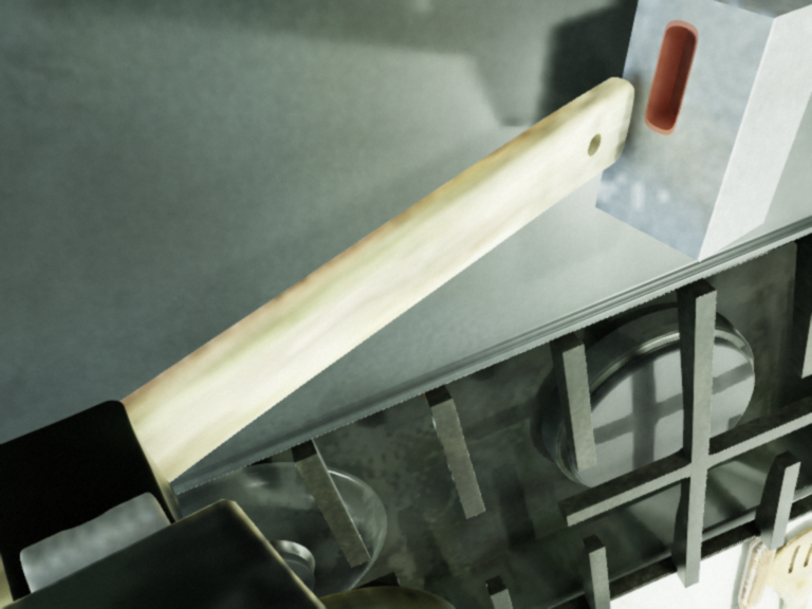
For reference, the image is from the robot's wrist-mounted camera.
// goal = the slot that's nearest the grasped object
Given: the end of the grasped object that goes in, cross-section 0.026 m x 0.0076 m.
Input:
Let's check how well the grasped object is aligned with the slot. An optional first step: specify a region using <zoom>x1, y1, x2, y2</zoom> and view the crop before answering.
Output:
<zoom>362, 0, 812, 450</zoom>
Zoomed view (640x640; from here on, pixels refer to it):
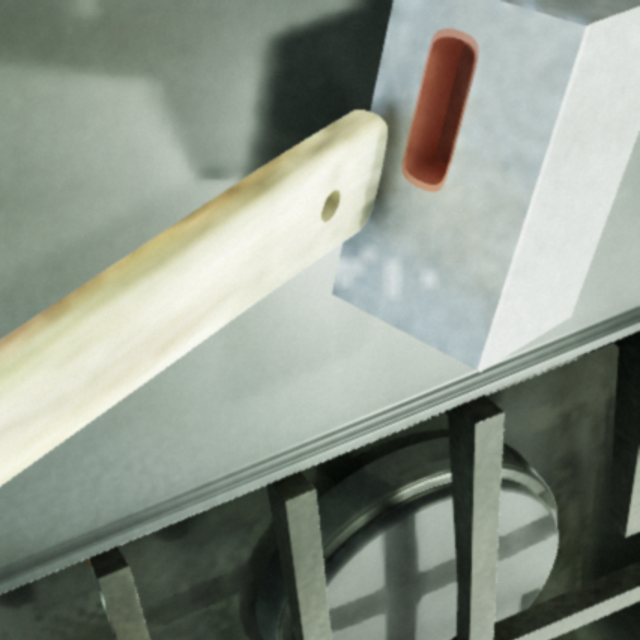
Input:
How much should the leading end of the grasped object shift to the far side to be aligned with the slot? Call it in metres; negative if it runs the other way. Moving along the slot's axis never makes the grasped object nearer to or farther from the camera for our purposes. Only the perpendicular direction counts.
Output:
-0.017
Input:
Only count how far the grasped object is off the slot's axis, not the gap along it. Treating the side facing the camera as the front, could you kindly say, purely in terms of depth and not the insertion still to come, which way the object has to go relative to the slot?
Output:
Toward the front
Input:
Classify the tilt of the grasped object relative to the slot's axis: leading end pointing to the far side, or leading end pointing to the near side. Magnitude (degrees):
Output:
6 degrees to the far side
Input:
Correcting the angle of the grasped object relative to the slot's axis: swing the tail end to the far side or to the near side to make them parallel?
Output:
far side
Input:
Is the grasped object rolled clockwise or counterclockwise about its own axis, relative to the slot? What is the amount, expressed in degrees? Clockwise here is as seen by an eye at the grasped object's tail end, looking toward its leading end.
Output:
1 degree clockwise
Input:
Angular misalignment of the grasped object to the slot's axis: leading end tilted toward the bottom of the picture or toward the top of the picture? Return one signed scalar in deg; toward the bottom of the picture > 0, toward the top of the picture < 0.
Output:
-8
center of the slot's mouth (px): (438, 112)
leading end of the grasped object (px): (368, 164)
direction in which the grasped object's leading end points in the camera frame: [0.64, -0.49, 0.58]
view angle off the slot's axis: 36 degrees
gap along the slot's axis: 0.002 m
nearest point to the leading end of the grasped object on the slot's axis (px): (432, 115)
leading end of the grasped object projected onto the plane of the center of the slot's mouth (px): (374, 161)
